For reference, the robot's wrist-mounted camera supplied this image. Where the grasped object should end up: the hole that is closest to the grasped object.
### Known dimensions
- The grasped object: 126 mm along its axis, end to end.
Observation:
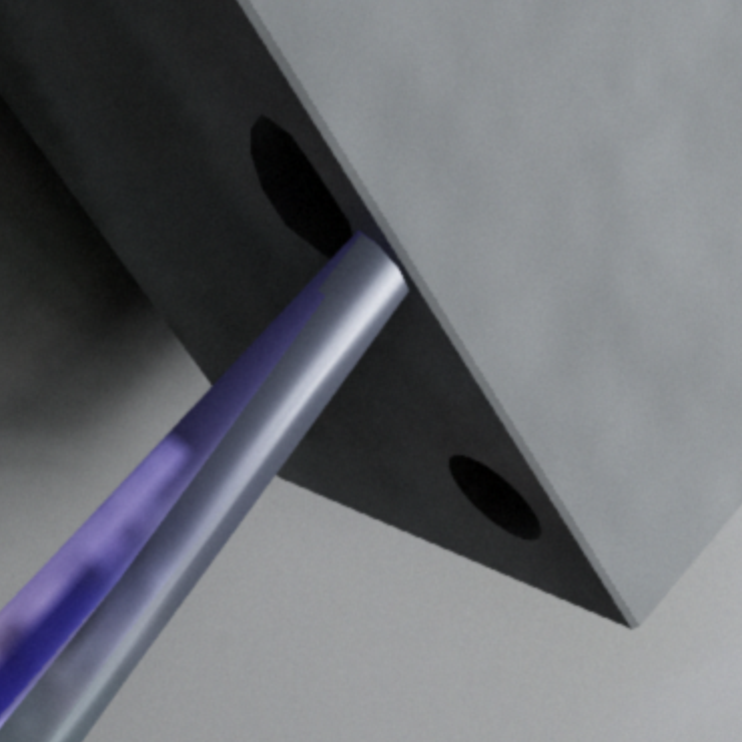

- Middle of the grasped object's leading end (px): [382, 263]
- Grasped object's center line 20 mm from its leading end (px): [177, 503]
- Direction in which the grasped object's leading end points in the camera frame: [0.64, -0.70, 0.31]
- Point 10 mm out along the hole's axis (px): [192, 289]
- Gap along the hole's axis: 1.2 mm
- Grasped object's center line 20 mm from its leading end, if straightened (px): [153, 480]
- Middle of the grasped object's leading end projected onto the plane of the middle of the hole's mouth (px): [395, 251]
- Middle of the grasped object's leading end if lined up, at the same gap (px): [285, 206]
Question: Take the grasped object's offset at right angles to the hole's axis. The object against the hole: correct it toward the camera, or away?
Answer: away
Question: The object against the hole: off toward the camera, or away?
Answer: toward the camera
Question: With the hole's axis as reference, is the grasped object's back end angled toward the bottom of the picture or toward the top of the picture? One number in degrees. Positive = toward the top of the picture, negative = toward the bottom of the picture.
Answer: -5
